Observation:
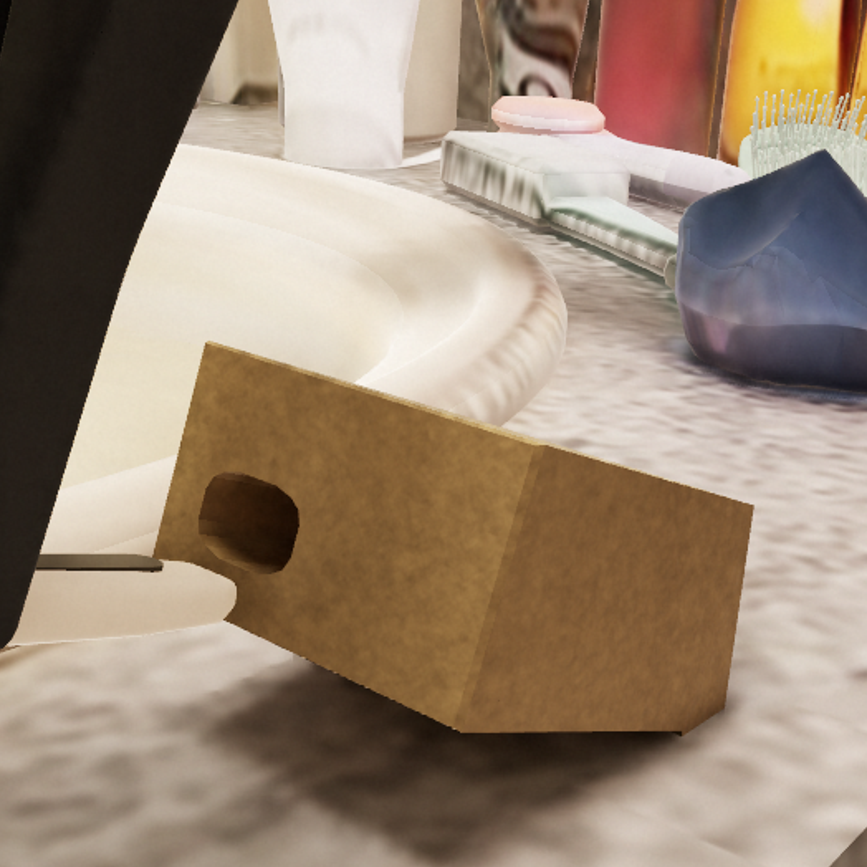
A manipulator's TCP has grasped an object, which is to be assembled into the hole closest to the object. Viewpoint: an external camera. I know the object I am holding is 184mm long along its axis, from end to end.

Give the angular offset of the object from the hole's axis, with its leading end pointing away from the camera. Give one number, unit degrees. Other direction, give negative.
-6

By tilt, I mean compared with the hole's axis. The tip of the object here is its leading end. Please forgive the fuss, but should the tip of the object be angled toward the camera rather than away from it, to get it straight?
No

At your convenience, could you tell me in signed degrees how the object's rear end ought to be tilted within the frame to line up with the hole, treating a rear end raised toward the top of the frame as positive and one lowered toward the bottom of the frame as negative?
+7°

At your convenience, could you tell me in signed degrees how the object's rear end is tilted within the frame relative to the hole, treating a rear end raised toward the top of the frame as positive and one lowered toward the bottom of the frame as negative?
-7°

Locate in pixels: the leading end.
(224, 592)

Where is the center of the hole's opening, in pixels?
(247, 522)

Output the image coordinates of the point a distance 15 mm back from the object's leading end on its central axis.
(89, 596)

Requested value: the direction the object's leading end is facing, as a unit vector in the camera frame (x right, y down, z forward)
[0.64, -0.08, 0.76]

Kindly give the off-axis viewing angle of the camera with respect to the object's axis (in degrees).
54 degrees

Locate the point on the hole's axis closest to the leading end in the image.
(228, 519)

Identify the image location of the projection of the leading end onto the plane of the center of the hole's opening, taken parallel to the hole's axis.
(242, 594)
